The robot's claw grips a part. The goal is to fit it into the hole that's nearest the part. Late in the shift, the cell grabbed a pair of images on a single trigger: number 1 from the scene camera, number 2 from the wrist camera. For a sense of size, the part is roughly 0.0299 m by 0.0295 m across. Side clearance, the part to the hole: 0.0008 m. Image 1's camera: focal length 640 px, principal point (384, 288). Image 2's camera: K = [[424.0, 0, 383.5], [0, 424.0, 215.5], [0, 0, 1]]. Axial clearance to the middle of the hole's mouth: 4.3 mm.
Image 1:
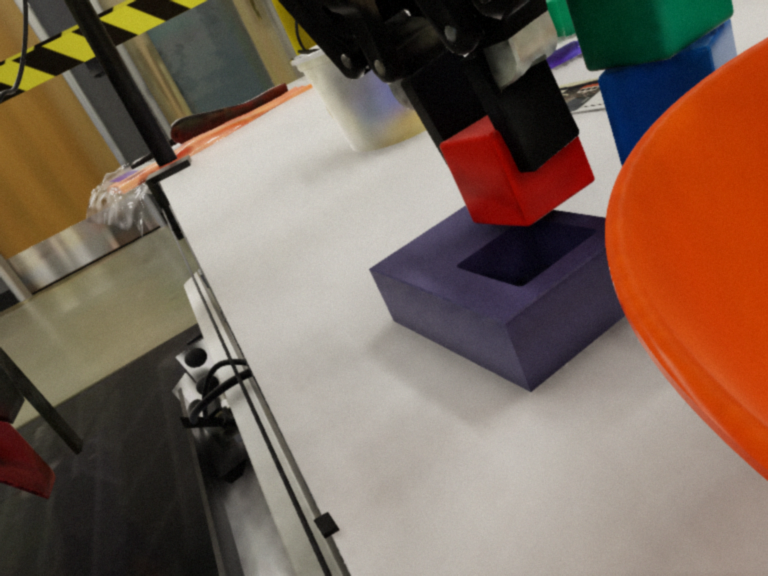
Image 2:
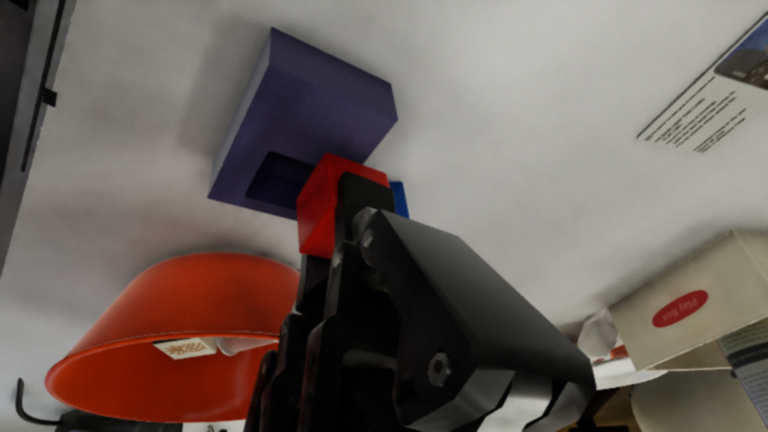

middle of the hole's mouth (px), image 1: (523, 249)
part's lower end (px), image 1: (532, 203)
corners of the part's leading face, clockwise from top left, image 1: (472, 224), (535, 182), (597, 180), (528, 228)
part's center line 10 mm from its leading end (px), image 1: (520, 175)
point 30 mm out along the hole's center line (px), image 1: (491, 158)
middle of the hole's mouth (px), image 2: (290, 185)
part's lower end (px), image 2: (340, 186)
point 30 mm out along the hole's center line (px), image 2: (289, 242)
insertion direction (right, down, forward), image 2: [-0.11, -0.80, 0.59]
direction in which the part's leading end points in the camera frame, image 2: [-0.17, -0.74, 0.66]
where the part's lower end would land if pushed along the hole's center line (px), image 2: (340, 178)
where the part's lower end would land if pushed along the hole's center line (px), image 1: (536, 215)

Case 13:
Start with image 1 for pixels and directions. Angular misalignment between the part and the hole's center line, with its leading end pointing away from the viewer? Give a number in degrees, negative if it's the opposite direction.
-5

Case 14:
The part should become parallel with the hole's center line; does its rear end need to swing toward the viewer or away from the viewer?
toward

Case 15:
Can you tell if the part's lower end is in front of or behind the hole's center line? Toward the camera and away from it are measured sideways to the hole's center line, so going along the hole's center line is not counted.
behind

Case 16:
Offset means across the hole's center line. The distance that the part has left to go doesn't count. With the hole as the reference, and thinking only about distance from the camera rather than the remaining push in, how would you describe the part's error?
Further from the camera than the target

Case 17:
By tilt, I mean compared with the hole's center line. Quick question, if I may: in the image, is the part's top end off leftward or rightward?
It is off 4° leftward.

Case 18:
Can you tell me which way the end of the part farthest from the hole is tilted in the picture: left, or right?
Left

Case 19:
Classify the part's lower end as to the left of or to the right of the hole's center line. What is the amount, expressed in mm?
right, 6.9 mm

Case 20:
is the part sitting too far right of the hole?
yes
